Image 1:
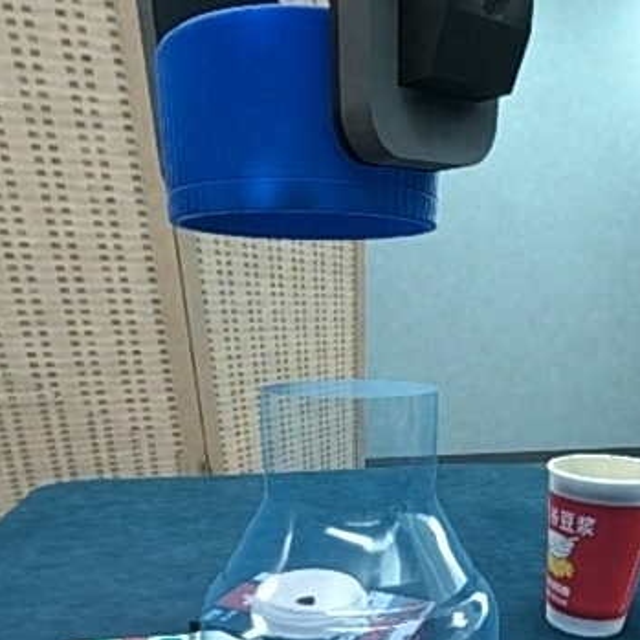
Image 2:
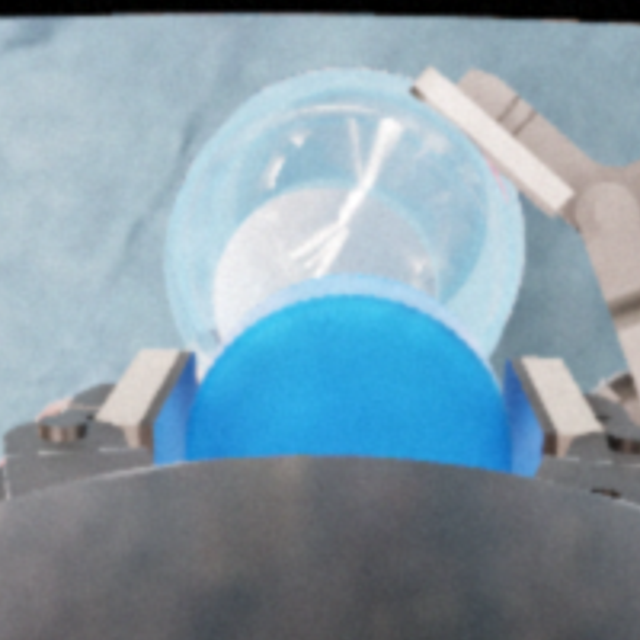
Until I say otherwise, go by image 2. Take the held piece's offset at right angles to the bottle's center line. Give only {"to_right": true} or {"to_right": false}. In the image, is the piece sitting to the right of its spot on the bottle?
{"to_right": true}
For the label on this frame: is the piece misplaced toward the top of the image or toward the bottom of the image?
Bottom
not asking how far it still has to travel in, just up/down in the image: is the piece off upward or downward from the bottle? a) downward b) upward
a
